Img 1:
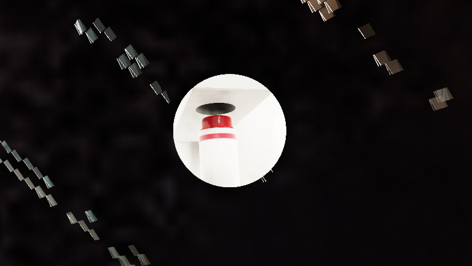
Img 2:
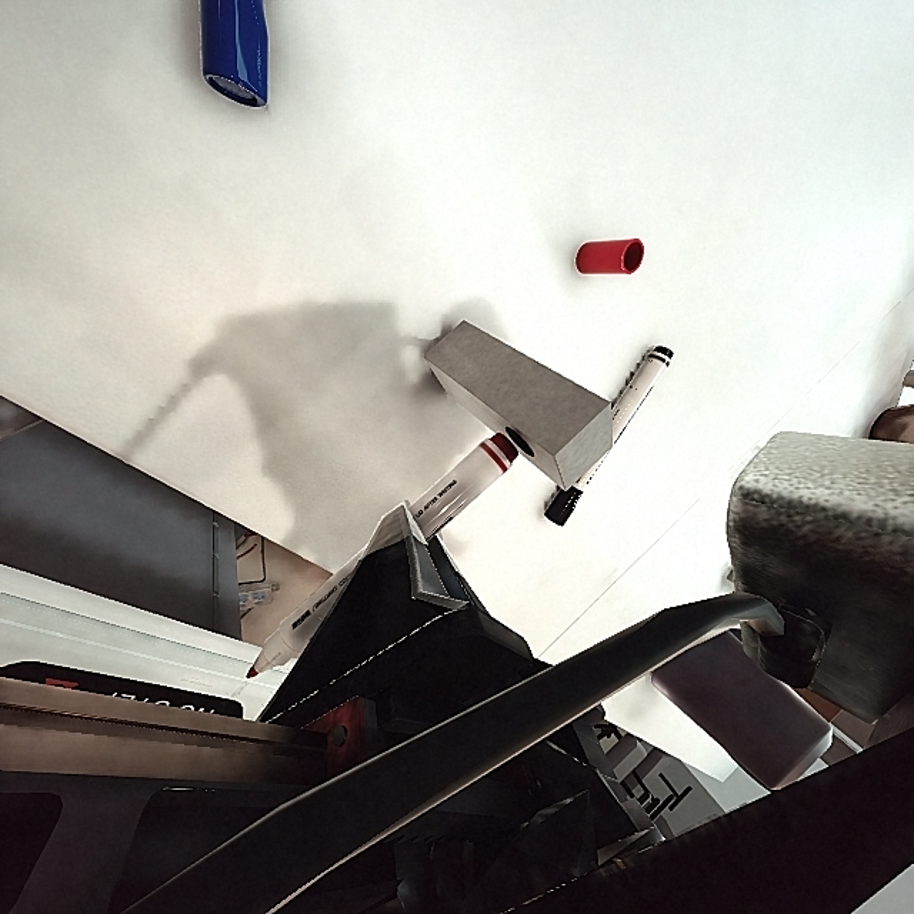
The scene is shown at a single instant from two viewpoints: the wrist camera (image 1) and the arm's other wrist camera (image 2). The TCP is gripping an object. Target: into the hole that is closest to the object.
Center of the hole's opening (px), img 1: (215, 109)
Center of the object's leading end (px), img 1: (216, 118)
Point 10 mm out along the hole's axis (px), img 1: (217, 133)
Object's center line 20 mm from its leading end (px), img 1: (219, 166)
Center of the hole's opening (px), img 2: (519, 441)
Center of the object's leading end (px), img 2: (509, 443)
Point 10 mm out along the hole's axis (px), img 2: (500, 459)
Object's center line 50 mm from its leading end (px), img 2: (415, 527)
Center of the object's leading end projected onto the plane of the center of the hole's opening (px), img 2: (514, 438)
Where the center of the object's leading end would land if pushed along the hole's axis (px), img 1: (216, 111)
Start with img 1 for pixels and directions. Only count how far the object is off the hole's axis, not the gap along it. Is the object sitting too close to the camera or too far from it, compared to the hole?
Too far
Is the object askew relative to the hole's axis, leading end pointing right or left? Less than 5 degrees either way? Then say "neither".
neither
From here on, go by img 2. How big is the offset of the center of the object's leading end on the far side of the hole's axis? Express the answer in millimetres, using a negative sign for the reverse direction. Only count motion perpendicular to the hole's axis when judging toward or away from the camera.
2.6
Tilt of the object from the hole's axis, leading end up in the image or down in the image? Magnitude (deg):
Down, 1.2 degrees
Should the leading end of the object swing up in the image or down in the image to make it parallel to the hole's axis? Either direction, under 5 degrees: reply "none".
none
